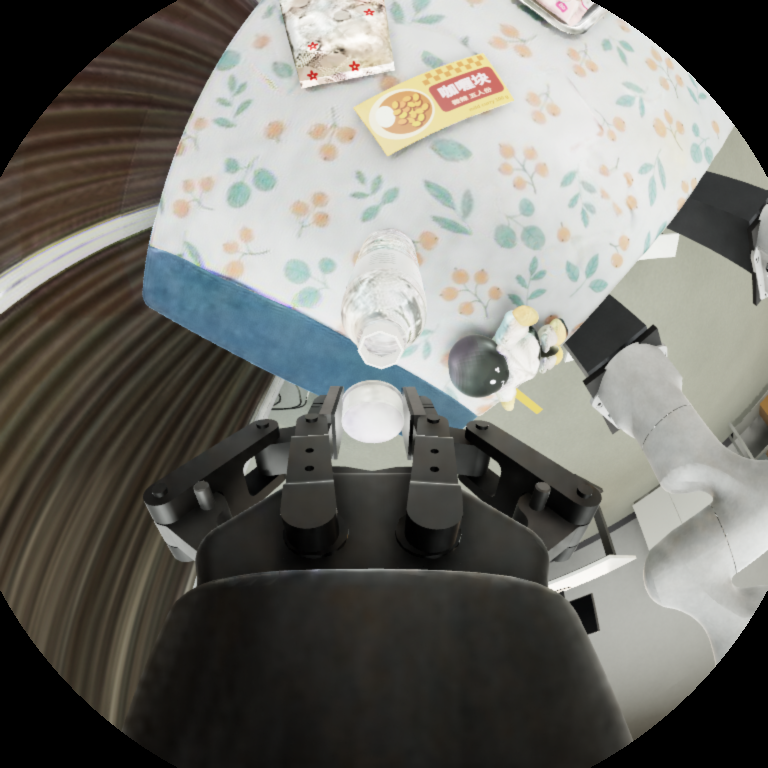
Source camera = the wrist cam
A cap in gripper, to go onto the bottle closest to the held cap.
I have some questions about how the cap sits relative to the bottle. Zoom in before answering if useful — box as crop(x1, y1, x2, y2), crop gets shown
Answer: crop(290, 330, 450, 490)
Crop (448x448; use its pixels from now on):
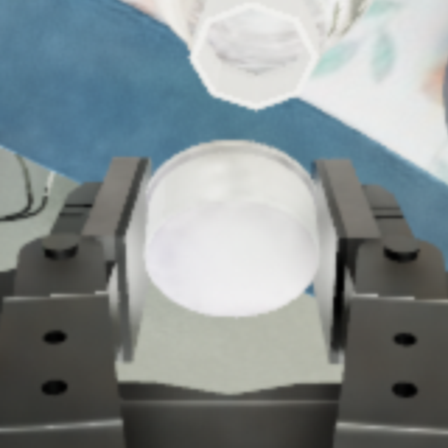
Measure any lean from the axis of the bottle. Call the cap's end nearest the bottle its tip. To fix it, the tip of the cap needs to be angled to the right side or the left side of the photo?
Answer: It needs to be angled to the right side.
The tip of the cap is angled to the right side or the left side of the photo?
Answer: It is angled to the left side.
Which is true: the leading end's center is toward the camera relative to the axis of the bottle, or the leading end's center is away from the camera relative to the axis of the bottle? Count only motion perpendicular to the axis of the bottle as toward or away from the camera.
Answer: Away
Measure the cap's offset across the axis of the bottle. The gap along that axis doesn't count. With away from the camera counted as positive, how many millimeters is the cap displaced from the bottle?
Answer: 12.0 mm
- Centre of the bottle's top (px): (253, 58)
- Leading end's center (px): (231, 207)
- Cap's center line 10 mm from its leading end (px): (231, 247)
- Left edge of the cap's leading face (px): (144, 203)
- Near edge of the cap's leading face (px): (237, 139)
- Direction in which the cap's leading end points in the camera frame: [-0.03, -0.64, 0.77]
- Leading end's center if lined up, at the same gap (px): (246, 157)
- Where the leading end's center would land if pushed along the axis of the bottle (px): (240, 105)
